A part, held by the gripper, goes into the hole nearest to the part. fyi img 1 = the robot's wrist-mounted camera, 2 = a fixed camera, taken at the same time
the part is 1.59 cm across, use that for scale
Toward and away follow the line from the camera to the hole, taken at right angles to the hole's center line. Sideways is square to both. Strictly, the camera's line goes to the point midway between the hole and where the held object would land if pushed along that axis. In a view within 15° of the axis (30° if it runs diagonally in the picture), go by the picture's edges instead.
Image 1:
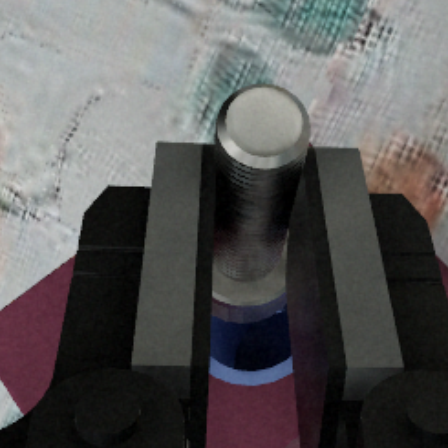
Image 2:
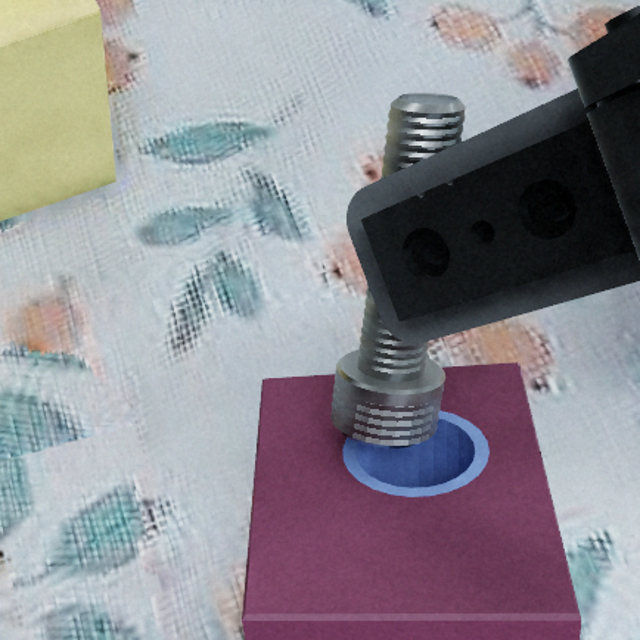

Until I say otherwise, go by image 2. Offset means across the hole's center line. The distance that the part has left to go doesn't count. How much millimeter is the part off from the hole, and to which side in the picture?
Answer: 5 mm to the left
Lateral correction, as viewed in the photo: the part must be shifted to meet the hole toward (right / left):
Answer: Right
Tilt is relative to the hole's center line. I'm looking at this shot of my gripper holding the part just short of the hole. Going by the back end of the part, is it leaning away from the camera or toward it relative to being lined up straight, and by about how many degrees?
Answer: Away from the camera, 10.2°
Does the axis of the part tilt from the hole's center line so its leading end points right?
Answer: No
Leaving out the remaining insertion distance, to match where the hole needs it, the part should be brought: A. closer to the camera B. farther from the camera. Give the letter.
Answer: A
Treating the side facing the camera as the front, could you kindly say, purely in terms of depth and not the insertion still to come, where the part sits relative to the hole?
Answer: Behind it
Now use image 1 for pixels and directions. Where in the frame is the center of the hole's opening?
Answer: (253, 310)
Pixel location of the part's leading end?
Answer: (242, 269)
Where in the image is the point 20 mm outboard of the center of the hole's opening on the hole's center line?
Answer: (224, 263)
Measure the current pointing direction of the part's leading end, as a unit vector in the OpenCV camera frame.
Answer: [-0.12, 0.40, 0.91]
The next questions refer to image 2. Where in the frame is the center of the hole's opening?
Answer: (414, 450)
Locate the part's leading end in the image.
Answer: (382, 425)
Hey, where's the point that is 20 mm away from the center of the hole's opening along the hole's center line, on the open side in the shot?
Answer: (411, 342)
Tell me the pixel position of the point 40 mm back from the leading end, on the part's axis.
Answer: (418, 169)
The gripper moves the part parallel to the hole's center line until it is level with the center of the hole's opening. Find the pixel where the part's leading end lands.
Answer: (383, 443)
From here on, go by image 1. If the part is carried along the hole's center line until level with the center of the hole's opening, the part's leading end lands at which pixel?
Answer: (246, 277)
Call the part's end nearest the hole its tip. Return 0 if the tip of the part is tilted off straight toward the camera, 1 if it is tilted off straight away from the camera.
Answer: 1
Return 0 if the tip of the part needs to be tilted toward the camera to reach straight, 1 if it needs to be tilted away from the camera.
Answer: 0
